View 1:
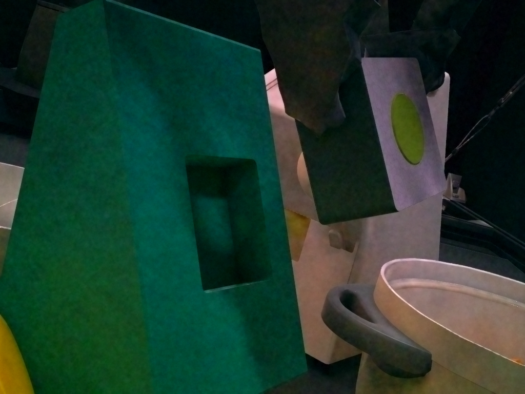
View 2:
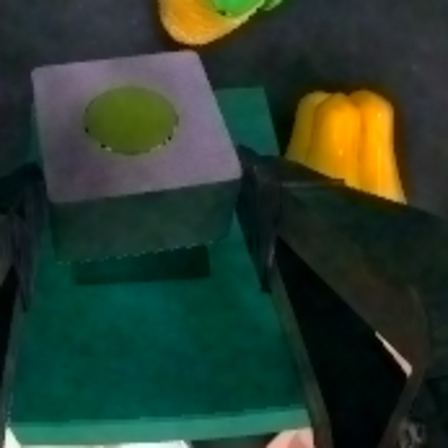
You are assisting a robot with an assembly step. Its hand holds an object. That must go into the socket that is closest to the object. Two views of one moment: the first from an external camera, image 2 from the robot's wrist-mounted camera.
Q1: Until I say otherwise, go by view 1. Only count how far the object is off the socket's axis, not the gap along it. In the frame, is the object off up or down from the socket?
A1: up
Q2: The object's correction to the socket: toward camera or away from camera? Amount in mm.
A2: Toward camera, 3.2 mm.
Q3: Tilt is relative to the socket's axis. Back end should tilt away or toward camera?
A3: away
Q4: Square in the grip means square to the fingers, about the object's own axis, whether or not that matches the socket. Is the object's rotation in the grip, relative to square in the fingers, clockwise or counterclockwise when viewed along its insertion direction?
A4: Counterclockwise
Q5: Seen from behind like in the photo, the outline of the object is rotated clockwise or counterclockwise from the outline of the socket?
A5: counterclockwise
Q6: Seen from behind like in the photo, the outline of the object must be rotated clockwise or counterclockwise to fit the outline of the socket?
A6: clockwise
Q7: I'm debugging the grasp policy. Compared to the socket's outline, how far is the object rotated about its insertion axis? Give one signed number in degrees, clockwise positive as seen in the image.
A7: -8°
